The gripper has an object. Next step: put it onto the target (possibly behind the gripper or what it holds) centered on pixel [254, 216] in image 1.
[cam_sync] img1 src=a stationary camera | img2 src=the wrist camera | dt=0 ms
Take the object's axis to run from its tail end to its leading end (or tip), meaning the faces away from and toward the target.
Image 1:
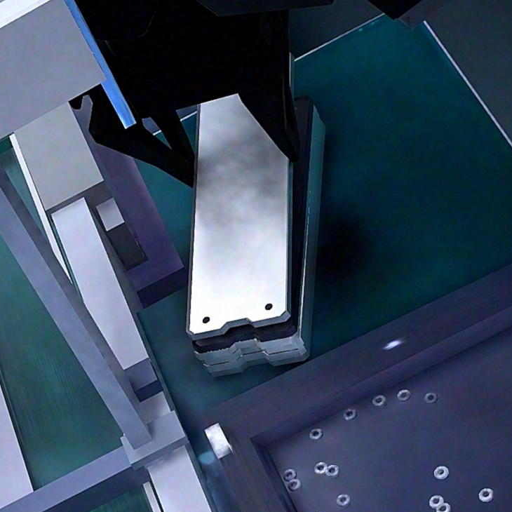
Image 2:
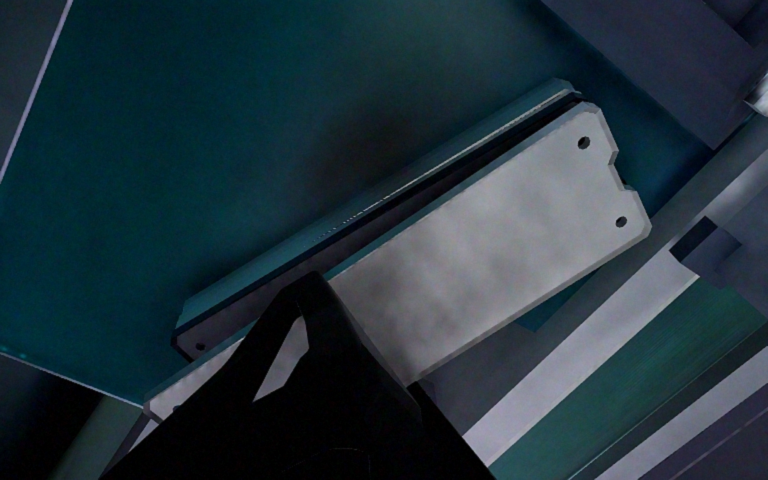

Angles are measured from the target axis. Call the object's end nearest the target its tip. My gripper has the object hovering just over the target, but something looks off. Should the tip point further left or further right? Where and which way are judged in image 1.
Further left.

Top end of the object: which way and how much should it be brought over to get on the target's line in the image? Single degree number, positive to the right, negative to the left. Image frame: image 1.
4.6°

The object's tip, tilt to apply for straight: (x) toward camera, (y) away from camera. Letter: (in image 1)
x

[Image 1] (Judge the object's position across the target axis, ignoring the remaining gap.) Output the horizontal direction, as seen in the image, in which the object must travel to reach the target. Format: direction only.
left
